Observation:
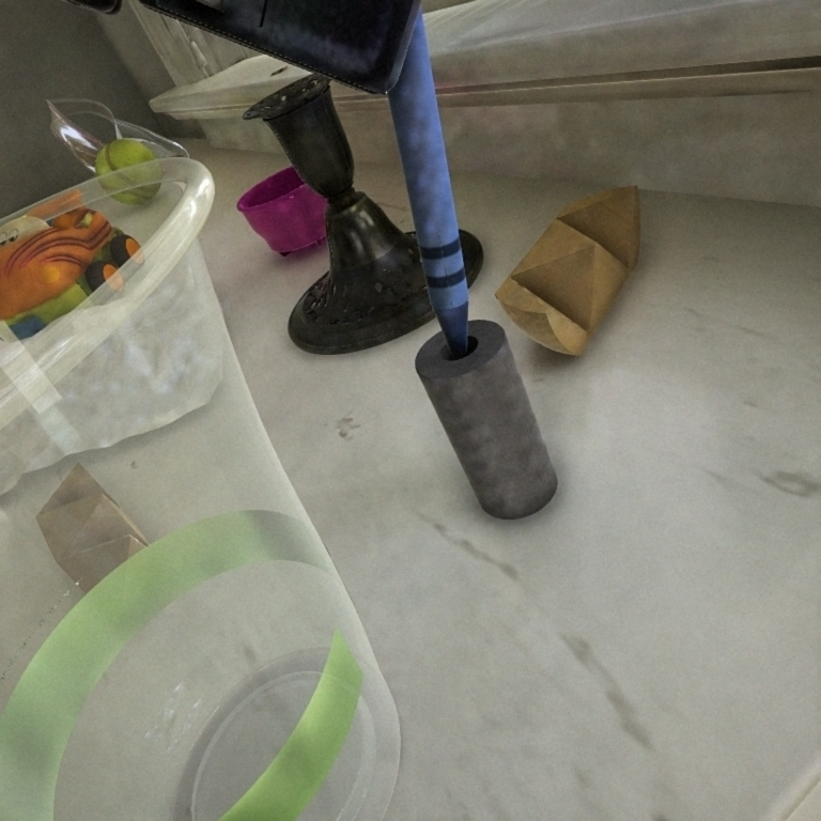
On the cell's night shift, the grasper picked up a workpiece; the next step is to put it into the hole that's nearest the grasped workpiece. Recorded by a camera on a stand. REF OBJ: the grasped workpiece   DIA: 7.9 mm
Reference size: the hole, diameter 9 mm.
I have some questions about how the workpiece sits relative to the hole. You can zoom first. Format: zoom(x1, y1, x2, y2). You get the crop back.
zoom(350, 190, 570, 410)
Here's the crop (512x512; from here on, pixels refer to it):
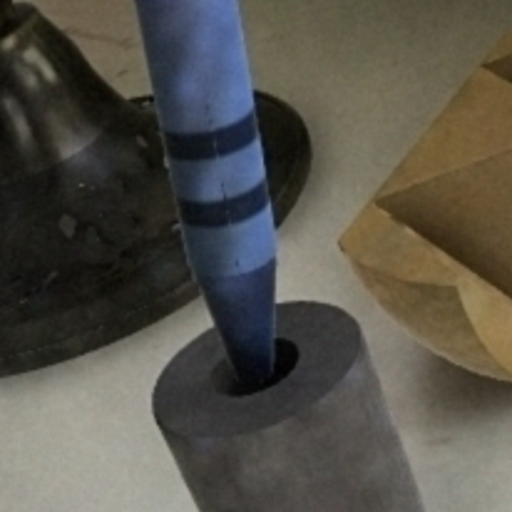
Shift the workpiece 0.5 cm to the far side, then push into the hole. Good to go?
No. Tilt the workpiece's rear end 10° left, pivoting on its lower end. Then make that move, and push it straight in.
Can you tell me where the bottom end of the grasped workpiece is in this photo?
(254, 376)
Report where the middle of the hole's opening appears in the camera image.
(254, 366)
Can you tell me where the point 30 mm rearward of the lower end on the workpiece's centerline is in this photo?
(196, 59)
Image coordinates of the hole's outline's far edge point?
(245, 344)
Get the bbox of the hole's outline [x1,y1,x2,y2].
[210, 337, 299, 396]
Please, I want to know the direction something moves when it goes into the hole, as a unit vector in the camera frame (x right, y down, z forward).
[0.37, 0.73, 0.57]
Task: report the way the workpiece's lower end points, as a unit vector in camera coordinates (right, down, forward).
[0.20, 0.79, 0.58]
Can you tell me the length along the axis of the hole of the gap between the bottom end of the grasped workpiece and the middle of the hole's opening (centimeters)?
0.2 cm
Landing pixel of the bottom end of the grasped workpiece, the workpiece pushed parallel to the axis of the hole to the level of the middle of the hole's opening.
(263, 395)
